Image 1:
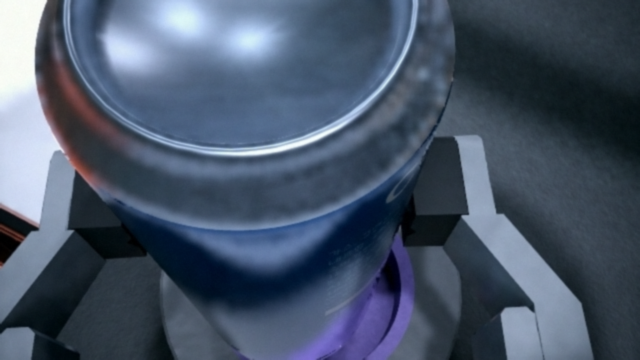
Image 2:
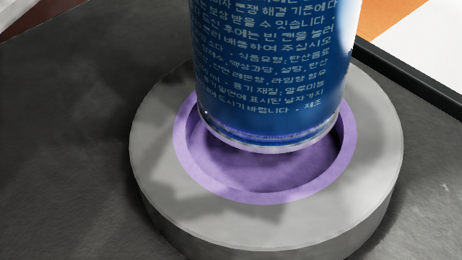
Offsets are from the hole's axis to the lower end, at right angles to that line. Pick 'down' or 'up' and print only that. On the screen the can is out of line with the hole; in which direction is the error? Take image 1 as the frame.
down
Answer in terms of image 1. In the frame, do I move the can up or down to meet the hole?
up
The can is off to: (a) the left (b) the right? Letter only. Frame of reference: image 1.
a
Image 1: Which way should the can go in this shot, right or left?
It should go right.
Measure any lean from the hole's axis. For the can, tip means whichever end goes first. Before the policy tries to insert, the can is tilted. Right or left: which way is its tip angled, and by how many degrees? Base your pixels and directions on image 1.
Right, 5 degrees
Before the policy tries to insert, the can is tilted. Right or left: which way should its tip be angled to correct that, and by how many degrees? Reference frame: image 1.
Left, 5 degrees
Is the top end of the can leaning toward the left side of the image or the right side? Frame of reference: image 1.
Left side
